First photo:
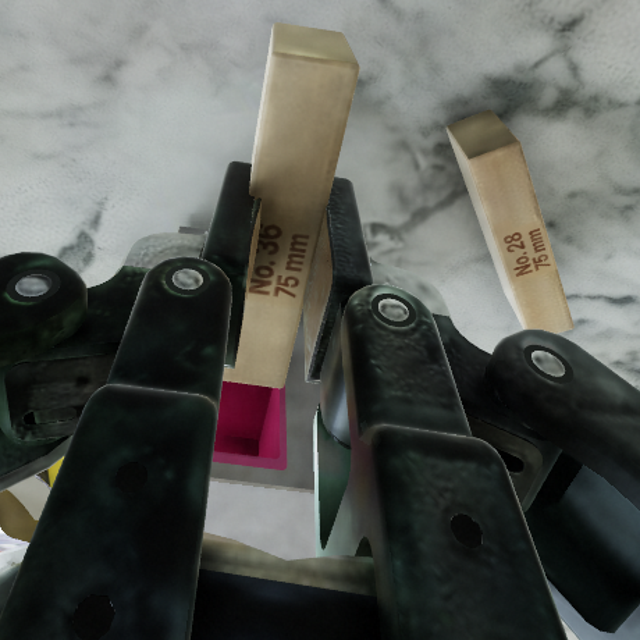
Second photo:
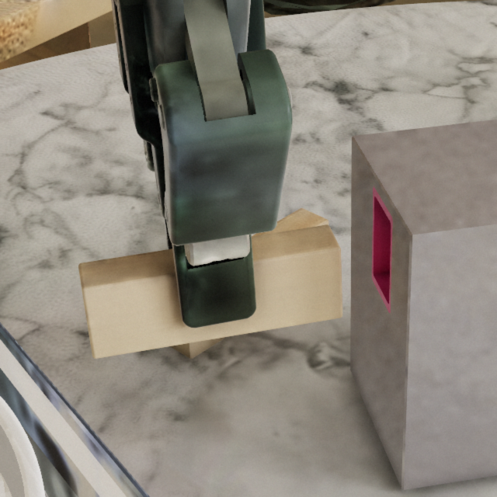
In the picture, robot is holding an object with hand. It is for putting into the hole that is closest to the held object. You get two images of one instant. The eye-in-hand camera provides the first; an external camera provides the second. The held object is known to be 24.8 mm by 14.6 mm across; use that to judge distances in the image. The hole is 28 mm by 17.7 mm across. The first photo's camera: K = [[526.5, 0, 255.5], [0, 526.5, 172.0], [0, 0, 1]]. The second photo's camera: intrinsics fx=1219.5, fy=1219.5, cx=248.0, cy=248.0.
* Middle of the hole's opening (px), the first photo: [244, 401]
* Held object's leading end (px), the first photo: [253, 345]
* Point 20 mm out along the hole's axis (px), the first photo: [257, 343]
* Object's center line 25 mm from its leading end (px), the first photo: [269, 262]
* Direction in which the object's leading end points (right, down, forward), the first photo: [-0.14, 0.88, 0.45]
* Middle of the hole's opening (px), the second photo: [381, 249]
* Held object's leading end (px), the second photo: [336, 270]
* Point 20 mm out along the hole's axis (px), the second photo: [315, 258]
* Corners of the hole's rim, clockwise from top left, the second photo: [374, 194], [391, 223], [389, 305], [373, 274]
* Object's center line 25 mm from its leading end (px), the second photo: [254, 284]
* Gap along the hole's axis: 13.8 mm
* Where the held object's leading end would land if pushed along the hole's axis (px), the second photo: [381, 265]
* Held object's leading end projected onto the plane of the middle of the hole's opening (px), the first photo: [245, 383]

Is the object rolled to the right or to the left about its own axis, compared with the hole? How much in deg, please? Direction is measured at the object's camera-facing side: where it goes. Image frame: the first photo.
Left, 0.8°

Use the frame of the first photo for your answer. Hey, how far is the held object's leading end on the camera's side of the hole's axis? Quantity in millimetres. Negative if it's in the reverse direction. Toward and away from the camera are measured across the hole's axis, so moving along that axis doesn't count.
-5.2

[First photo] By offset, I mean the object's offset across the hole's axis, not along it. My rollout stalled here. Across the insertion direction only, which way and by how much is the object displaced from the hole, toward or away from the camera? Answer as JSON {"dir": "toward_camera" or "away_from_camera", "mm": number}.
{"dir": "away_from_camera", "mm": 5.2}

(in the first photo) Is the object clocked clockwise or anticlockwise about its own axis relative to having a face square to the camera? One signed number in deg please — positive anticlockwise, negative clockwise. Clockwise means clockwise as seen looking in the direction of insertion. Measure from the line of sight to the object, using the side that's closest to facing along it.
5.7

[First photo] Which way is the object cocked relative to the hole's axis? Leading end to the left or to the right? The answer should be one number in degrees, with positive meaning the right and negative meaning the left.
0.9

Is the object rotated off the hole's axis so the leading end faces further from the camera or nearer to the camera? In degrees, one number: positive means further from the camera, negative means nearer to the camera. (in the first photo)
-1.5
